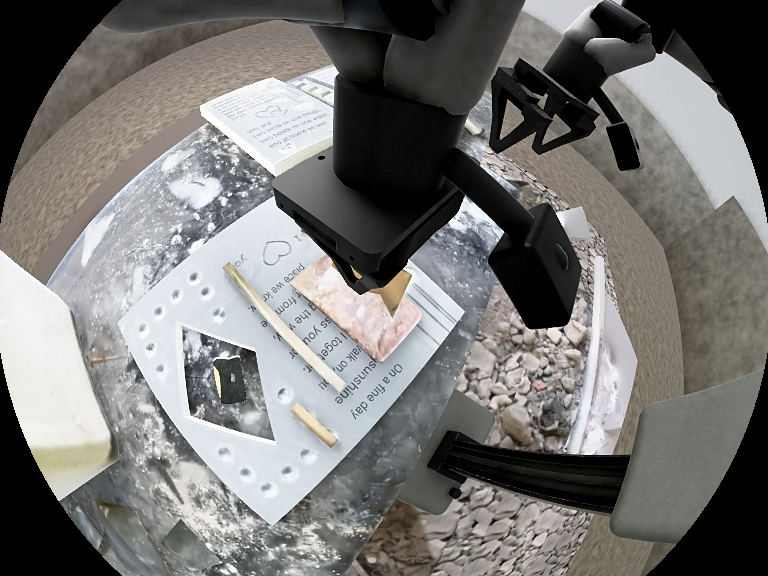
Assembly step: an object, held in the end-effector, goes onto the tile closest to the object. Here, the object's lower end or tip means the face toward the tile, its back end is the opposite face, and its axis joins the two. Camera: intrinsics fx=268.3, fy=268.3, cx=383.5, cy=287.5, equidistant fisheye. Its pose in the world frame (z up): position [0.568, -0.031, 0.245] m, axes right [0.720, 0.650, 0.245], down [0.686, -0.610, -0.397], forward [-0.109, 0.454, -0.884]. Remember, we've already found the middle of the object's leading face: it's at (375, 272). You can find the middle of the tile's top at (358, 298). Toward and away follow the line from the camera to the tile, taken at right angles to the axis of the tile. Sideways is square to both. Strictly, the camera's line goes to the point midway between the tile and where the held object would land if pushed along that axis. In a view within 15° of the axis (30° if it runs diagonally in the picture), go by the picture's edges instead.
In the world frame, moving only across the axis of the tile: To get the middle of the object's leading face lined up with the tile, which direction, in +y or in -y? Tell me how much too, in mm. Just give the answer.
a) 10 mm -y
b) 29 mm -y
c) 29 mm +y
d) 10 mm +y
a
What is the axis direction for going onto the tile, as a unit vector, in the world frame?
[0.00, 0.00, -1.00]
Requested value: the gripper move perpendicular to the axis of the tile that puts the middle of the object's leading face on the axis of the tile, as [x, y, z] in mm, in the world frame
[-0.1, -10.4, 0.0]
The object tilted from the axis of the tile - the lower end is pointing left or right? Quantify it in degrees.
right, 6°
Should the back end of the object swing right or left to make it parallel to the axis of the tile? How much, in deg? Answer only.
right, 6°
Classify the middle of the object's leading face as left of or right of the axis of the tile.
right
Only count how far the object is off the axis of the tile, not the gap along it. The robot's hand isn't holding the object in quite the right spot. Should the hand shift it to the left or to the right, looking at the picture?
It should shift it to the left.
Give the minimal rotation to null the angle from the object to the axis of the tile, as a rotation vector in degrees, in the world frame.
[0, 7, 0]
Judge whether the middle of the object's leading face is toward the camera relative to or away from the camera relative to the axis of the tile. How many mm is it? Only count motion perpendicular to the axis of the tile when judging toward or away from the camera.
away, 10 mm
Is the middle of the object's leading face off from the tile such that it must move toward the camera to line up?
yes
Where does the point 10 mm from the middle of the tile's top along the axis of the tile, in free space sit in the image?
(359, 294)
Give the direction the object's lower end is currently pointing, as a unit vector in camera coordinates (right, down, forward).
[-0.16, 0.48, 0.86]
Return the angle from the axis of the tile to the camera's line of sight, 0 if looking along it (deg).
23°
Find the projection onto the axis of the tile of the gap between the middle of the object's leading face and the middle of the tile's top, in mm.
39 mm
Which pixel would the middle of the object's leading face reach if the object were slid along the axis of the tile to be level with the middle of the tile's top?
(365, 291)
